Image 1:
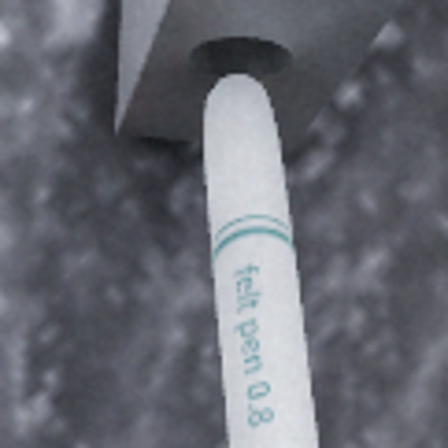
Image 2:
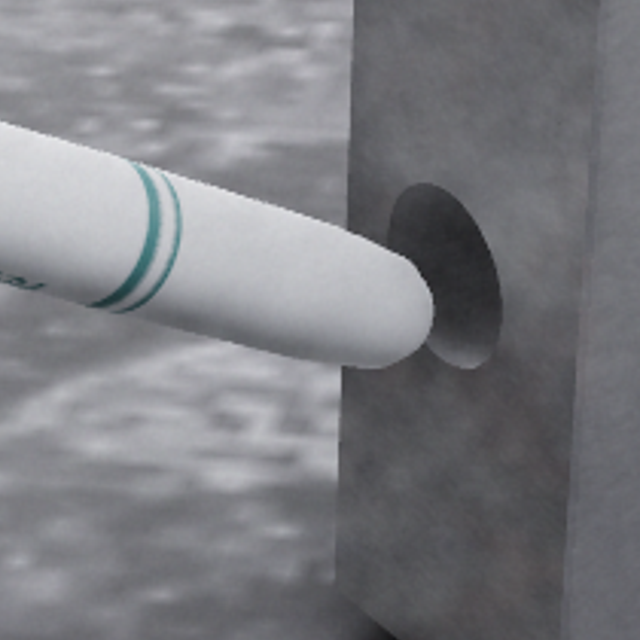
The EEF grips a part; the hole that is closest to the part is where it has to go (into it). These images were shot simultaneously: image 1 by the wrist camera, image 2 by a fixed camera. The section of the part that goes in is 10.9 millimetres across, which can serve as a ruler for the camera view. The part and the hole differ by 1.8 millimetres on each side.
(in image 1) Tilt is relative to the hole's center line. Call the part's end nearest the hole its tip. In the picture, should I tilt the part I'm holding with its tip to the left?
No

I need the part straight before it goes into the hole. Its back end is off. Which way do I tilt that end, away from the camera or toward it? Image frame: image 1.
Away from the camera.

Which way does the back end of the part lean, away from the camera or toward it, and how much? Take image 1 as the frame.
Toward the camera, 30 degrees.

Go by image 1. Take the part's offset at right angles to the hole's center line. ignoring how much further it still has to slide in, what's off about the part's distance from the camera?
it's too far

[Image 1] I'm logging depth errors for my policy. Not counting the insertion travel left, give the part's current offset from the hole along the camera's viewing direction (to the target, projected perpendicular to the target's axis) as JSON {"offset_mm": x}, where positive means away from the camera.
{"offset_mm": 2.7}
